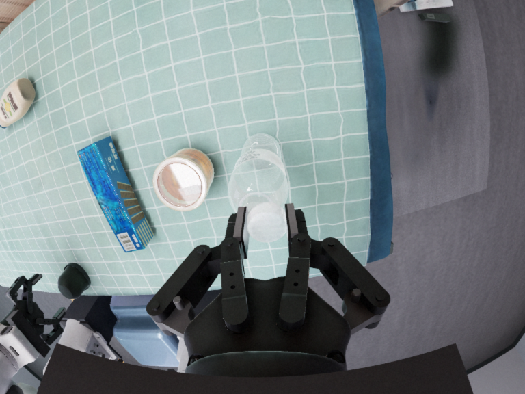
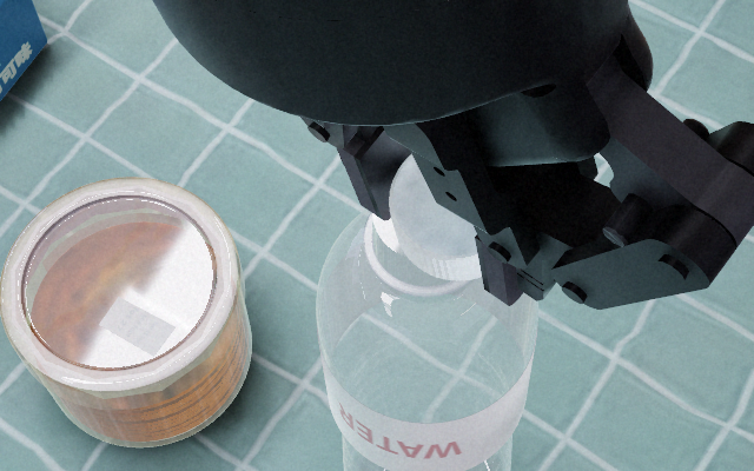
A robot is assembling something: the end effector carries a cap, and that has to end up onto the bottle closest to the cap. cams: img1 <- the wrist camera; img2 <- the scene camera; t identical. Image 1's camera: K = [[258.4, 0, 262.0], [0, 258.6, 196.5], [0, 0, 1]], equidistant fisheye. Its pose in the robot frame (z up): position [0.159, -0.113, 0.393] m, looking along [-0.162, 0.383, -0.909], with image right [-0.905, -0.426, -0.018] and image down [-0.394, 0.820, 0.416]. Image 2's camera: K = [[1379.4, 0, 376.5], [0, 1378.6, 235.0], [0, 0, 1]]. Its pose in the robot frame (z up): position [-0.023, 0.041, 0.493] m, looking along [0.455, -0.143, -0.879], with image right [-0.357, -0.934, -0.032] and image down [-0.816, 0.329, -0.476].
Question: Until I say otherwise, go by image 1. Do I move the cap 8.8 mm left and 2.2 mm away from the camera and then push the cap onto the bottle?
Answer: No. Tilt the cap's rear end 10° towards the camera, pivoting on its leading end. Then make that move, and push it straight on.
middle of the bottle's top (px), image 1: (255, 216)
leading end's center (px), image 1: (266, 217)
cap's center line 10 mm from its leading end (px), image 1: (266, 225)
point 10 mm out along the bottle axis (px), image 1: (255, 222)
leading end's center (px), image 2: (460, 218)
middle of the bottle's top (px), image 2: (426, 211)
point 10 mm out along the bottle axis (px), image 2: (426, 189)
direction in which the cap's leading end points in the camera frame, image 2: [0.14, 0.35, 0.93]
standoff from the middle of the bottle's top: 4.8 mm
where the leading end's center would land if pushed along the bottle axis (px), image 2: (459, 228)
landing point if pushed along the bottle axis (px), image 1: (266, 214)
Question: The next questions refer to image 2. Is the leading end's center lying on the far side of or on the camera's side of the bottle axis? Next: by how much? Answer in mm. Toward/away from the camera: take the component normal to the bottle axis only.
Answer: camera's side, 4.6 mm
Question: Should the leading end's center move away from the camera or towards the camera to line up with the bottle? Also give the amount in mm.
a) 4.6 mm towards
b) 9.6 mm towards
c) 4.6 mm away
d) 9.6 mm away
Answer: c
